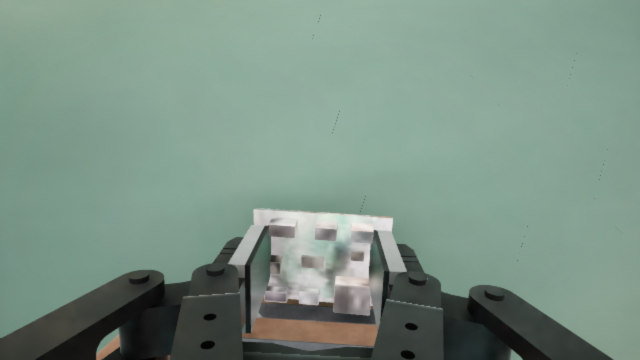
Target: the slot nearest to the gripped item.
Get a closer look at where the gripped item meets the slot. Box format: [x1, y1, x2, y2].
[190, 60, 490, 360]
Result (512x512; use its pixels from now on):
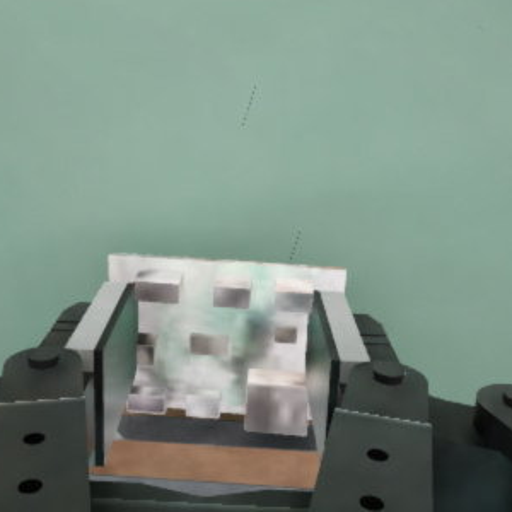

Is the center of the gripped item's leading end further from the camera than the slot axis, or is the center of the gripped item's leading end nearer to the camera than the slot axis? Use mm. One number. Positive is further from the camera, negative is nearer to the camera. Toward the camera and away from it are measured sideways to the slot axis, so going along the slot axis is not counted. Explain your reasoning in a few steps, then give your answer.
Leading end at [219, 419], slot at [220, 432]
Gap along the axis ≈ 1.9 mm
Pushed straight in, it lands at [219, 427]
Its miss has a component of 4.9 px further from the camera
Scale that way ≈ 2.0 px/mm
Offset = 4.9 / 2.0 = 2.4 mm
=> 2.4

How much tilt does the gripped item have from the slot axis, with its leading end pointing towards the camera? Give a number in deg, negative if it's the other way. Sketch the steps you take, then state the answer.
Leading end at [219, 419]
30 mm back along its center line: [223, 302]
If it were straight, that would be at [221, 294]
The difference has a component of 6.5 px nearer to the camera
At about 1.25 px/mm, that's 6.5 / 1.25 = 5.2 mm
Its tail end leans asin(5.2 / 30) = 10° that way, so its leading end points further from the camera
=> -10

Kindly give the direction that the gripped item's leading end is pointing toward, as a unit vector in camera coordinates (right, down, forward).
[-0.03, 0.95, 0.32]

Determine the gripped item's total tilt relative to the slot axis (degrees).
10 degrees
